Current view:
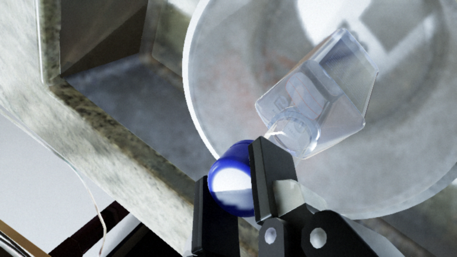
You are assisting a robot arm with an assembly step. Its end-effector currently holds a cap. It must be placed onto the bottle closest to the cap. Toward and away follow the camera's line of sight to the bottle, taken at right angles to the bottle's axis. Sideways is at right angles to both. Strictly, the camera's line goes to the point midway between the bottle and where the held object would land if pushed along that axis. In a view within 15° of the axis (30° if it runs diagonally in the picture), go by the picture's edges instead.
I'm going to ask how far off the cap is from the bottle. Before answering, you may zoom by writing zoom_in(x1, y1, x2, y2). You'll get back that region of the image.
zoom_in(220, 90, 350, 220)
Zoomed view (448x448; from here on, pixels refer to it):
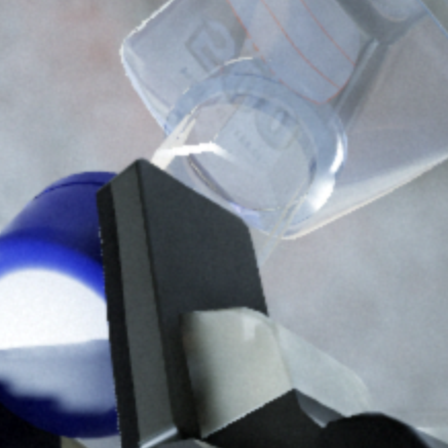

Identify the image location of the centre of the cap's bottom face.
[112, 270]

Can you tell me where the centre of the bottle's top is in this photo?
[207, 210]

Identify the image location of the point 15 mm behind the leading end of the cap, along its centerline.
[73, 320]

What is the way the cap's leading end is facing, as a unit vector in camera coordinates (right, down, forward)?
[0.43, -0.33, 0.84]

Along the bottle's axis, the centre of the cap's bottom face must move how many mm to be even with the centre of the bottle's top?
25.2 mm

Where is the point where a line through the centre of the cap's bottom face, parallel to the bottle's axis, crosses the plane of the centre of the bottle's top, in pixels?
[175, 186]

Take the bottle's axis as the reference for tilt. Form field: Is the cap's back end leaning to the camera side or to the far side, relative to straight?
The back end leans 9° to the camera side.

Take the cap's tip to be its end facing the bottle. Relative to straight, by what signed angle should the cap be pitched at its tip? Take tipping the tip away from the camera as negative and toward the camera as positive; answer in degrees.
+9°
